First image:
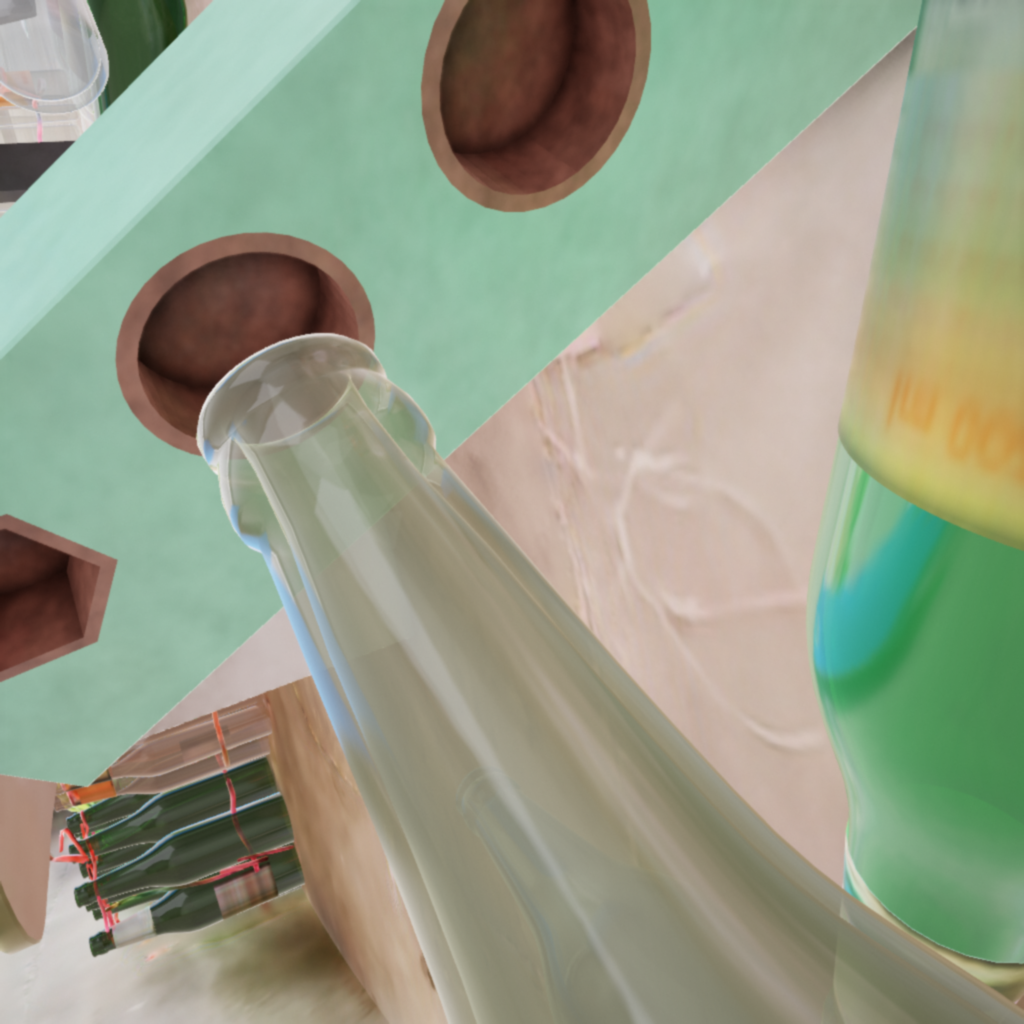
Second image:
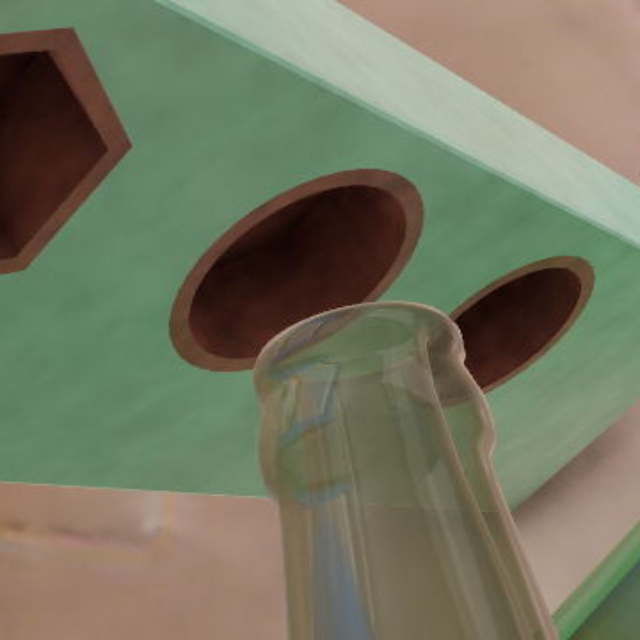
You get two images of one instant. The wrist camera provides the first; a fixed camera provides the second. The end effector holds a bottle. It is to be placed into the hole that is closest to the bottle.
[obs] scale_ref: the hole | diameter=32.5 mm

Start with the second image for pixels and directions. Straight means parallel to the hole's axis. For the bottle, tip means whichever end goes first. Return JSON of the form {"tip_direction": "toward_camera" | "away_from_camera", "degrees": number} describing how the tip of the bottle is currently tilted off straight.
{"tip_direction": "toward_camera", "degrees": 2}

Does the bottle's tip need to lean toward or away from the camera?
It needs to lean away from the camera.

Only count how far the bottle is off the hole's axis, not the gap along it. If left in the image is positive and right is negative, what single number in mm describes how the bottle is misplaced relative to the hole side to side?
-1 mm

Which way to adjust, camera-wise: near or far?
Near.

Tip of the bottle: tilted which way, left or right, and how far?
20° to the right
